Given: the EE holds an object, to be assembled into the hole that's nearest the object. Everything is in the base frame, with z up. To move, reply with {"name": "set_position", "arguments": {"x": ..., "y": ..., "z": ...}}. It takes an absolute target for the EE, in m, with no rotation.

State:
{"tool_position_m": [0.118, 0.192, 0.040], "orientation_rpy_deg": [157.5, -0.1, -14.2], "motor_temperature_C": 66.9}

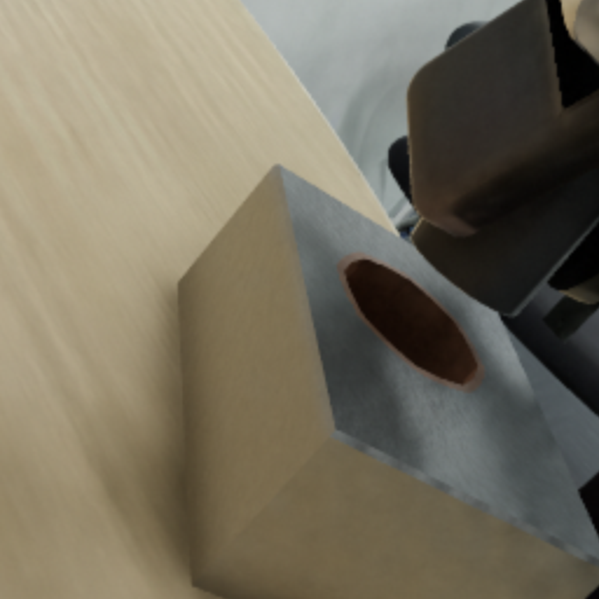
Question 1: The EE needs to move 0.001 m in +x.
{"name": "set_position", "arguments": {"x": 0.119, "y": 0.192, "z": 0.040}}
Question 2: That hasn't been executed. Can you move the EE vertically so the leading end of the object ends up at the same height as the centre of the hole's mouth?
{"name": "set_position", "arguments": {"x": 0.118, "y": 0.192, "z": 0.032}}
